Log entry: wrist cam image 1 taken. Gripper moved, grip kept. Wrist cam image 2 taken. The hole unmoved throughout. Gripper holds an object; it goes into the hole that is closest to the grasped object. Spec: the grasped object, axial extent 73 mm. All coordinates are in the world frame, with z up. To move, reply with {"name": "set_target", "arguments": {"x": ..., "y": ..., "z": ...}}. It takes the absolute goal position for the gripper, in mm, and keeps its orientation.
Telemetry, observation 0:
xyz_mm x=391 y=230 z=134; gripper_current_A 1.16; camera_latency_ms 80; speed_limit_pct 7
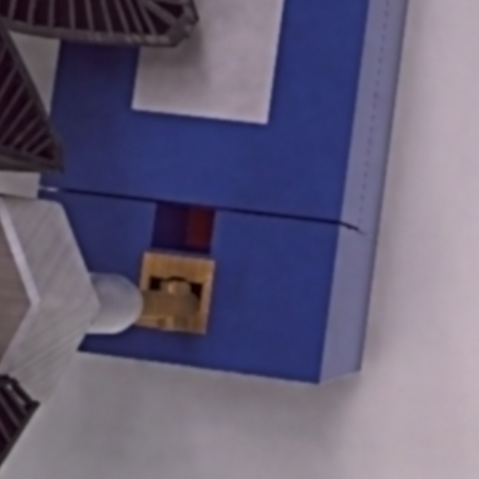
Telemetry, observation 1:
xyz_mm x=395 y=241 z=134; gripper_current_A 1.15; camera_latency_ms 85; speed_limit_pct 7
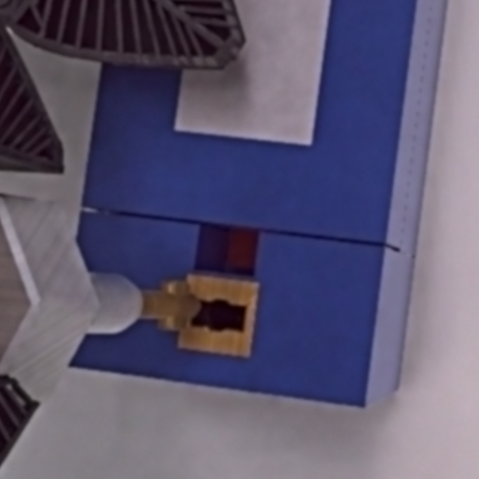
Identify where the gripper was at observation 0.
x=391 y=230 z=134
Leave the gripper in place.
{"name": "set_target", "arguments": {"x": 395, "y": 241, "z": 134}}
